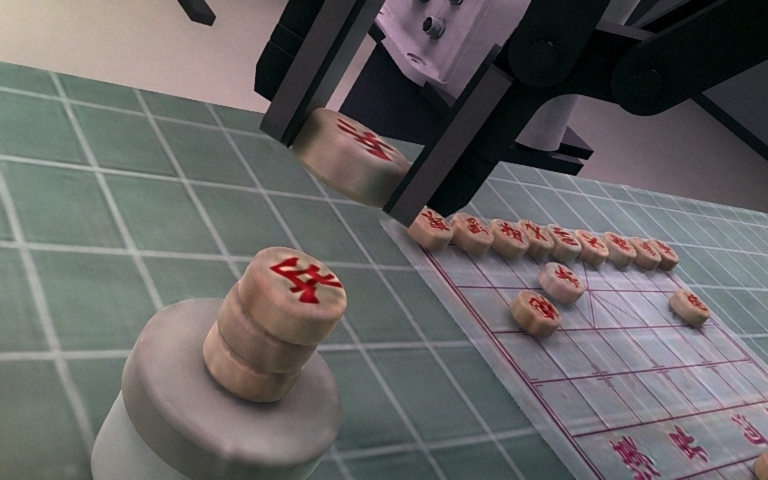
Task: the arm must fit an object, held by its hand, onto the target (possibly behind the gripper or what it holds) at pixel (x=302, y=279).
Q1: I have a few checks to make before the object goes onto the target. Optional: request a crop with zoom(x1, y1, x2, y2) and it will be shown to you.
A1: zoom(140, 90, 480, 430)
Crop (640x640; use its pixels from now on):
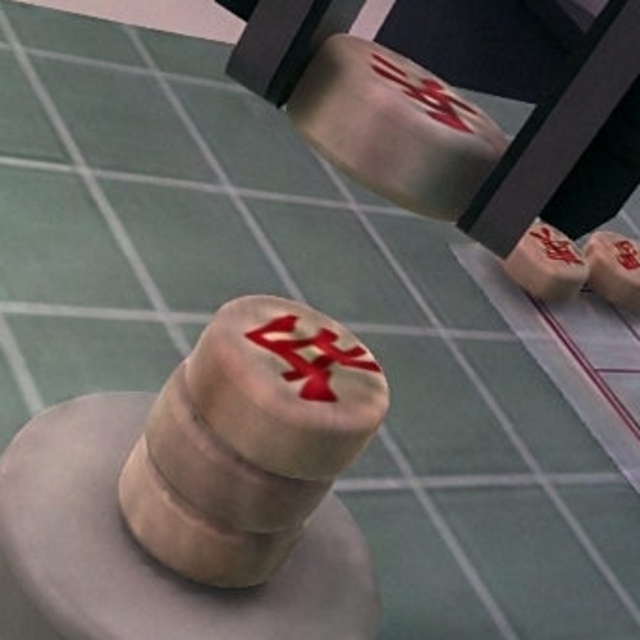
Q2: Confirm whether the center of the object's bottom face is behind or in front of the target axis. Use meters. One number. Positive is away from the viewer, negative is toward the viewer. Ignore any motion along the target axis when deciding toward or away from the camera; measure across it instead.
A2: -0.0047
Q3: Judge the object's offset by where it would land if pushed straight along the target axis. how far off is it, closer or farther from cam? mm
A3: closer, 4.7 mm
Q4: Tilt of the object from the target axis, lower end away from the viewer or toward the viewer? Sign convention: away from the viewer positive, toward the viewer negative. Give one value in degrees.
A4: -9.4
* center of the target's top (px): (306, 356)
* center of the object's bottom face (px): (375, 163)
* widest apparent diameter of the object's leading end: 220 px
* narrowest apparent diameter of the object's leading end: 58 px
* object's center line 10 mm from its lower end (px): (421, 90)
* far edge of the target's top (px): (331, 313)
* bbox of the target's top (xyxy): [215, 291, 392, 427]
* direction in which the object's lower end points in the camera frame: [-0.53, 0.79, 0.30]
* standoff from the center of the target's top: 0.0300 m
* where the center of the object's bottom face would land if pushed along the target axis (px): (261, 353)
